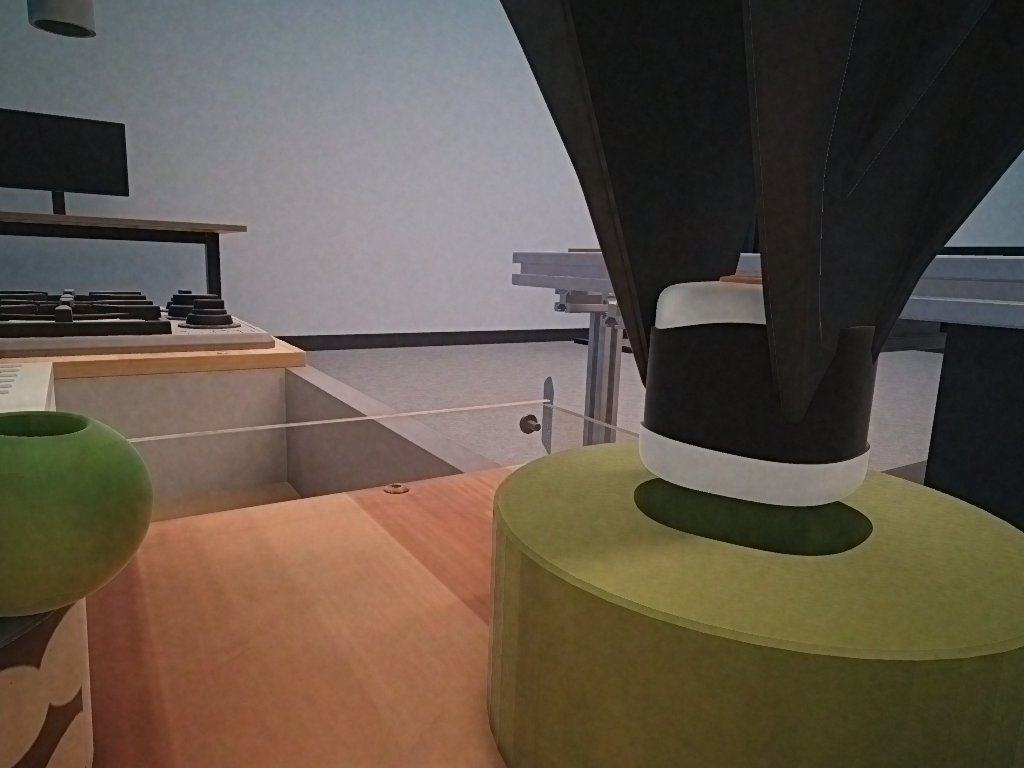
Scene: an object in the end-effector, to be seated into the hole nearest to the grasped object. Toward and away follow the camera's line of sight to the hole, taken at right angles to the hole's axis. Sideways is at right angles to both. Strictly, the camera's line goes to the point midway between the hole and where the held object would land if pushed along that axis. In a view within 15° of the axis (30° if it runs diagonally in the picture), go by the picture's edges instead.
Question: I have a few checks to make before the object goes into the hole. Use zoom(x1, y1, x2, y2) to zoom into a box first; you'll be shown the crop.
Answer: zoom(510, 270, 890, 650)
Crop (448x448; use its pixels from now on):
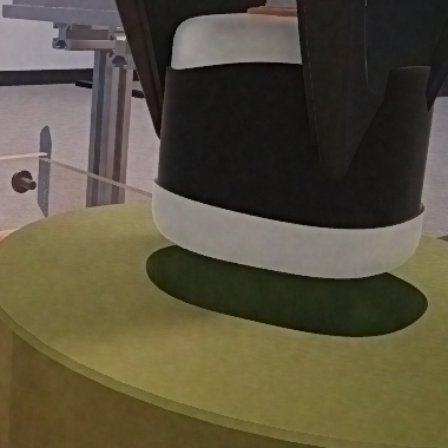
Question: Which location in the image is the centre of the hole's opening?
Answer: (279, 279)
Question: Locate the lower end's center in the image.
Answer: (277, 239)
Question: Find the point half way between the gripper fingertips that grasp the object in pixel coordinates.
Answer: (261, 171)
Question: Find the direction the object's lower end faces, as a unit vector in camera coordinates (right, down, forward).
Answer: [-0.04, 0.98, 0.18]
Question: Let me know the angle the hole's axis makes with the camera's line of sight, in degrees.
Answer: 71 degrees
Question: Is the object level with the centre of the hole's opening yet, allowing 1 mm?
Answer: No
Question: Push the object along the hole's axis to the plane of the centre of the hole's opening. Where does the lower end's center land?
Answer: (274, 270)
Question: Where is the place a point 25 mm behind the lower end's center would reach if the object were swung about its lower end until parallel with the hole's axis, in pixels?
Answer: (295, 62)
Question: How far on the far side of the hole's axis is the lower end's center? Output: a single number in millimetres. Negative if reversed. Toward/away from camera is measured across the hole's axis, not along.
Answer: +3.6
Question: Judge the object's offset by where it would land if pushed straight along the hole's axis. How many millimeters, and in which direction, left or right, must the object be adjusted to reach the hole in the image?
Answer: 0.9 mm, right
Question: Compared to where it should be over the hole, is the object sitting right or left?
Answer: left
